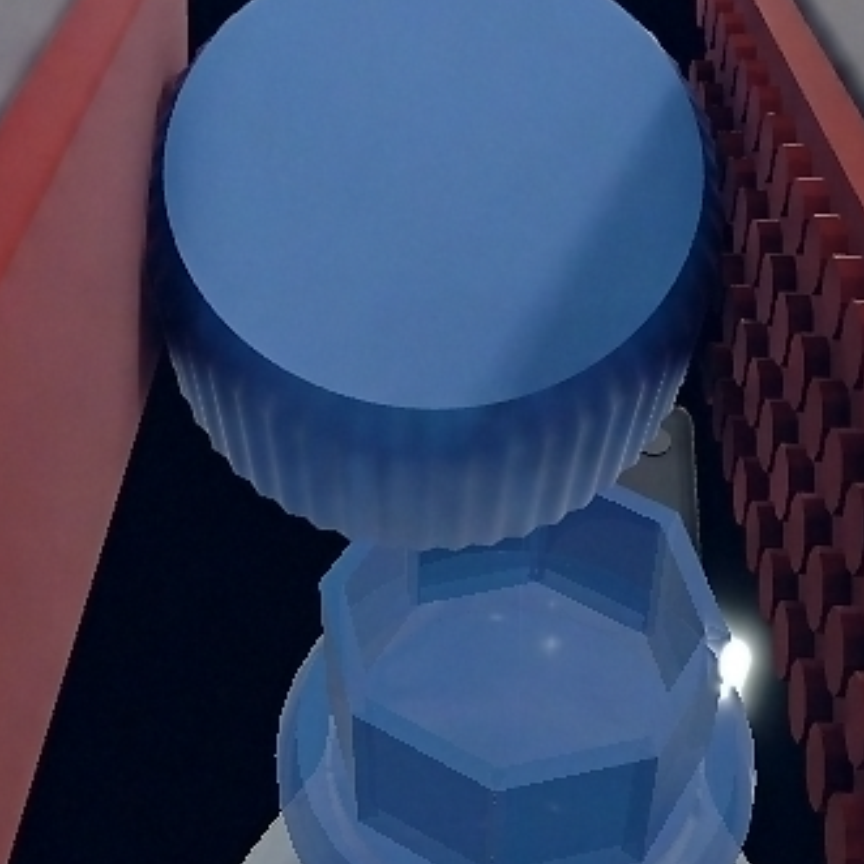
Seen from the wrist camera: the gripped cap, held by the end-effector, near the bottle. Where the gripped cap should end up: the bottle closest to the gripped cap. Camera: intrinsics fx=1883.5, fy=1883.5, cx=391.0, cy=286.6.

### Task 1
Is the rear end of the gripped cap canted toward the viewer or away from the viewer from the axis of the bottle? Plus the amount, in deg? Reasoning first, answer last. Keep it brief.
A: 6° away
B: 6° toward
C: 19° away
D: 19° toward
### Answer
If it were straight, the gripped cap would be seen about 45° from end-on
It's seen about 26° from end-on
Its rear end leans 45 - 26 = 19° toward the viewer, so its lower end points away from the viewer
Answer: D
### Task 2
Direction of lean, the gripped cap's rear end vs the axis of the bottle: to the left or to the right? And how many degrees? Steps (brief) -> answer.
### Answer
Lower end at [429, 299]
10 mm back along its center line: [431, 216]
If it were straight, that would be at [428, 169]
The difference has a component of 4.8 px to the right
At about 18.71 px/mm, that's 4.8 / 18.71 = 0.3 mm
Its rear end leans asin(0.3 / 10) = 2° that way, so its lower end points to the left
Answer: Right, 2°
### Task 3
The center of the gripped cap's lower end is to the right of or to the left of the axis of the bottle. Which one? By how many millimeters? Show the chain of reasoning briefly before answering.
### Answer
Lower end at [429, 299], bottle at [522, 608]
Gap along the axis ≈ 17.8 mm
Pushed straight on, it lands at [430, 493]
Its miss has a component of 94.3 px to the left
Scale that way ≈ 15.98 px/mm
Offset = 94.3 / 15.98 = 5.9 mm
Answer: Left, 5.9 mm
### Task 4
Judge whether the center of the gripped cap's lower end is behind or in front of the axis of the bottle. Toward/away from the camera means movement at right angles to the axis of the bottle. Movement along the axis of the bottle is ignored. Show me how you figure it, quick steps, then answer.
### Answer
Lower end at [429, 299], bottle at [522, 608]
Gap along the axis ≈ 17.8 mm
Pushed straight on, it lands at [430, 493]
Its miss has a component of 112.0 px away from the viewer
Scale that way ≈ 12.85 px/mm
Offset = 112.0 / 12.85 = 8.7 mm
Answer: Behind
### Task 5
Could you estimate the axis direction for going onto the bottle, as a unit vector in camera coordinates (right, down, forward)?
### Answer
[0.02, 0.71, 0.71]
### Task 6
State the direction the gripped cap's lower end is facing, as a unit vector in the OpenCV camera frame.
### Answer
[0.01, 0.44, 0.90]
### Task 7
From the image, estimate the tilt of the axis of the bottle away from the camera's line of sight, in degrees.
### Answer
35°
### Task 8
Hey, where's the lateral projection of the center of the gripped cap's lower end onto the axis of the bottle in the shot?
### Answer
[532, 416]
